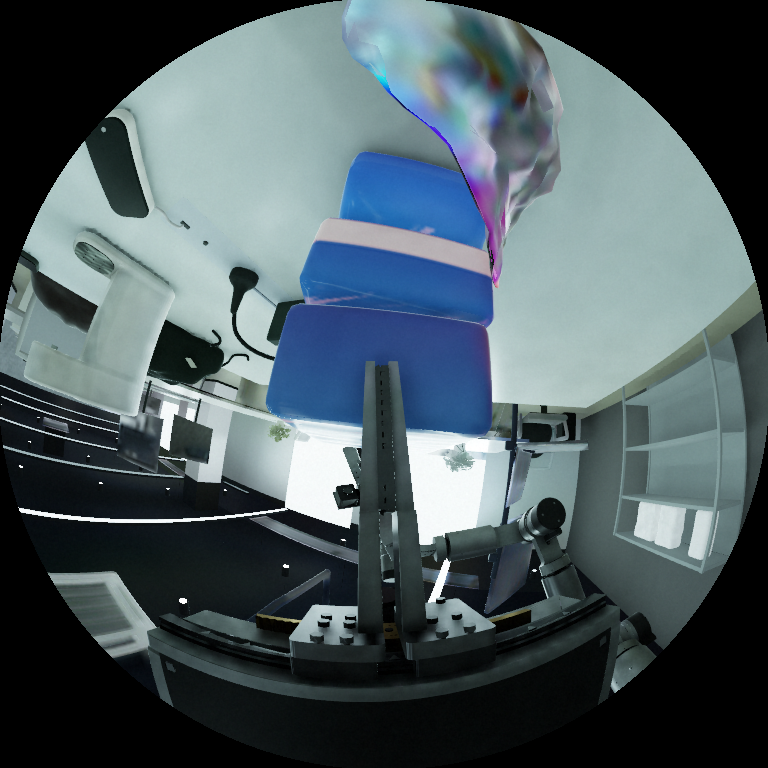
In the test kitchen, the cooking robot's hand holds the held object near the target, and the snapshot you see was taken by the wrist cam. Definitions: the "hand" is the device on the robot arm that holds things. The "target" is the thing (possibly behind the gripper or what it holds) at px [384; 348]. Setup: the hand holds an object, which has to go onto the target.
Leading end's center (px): (383, 362)
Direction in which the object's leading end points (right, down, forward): [0.09, -0.95, 0.31]

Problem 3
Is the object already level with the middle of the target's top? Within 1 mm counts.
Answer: No
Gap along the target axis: 11 mm
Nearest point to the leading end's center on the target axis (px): (382, 362)
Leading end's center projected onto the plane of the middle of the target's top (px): (385, 348)

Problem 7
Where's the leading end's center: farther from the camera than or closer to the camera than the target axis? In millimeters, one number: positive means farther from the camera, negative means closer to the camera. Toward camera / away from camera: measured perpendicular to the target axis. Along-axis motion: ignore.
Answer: -1

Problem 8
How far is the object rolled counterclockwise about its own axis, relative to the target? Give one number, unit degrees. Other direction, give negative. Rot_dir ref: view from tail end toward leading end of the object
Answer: 4

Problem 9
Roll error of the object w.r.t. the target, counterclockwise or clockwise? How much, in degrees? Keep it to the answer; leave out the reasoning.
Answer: Counterclockwise, 4°

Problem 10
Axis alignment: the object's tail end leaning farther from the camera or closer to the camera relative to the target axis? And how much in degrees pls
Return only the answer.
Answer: Closer, 4°

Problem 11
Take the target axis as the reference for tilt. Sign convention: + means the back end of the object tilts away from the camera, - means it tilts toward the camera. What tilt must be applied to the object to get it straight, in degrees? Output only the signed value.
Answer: +4

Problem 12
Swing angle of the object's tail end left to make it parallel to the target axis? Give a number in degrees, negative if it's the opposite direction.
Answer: 3

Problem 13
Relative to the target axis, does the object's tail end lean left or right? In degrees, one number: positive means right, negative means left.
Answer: 3
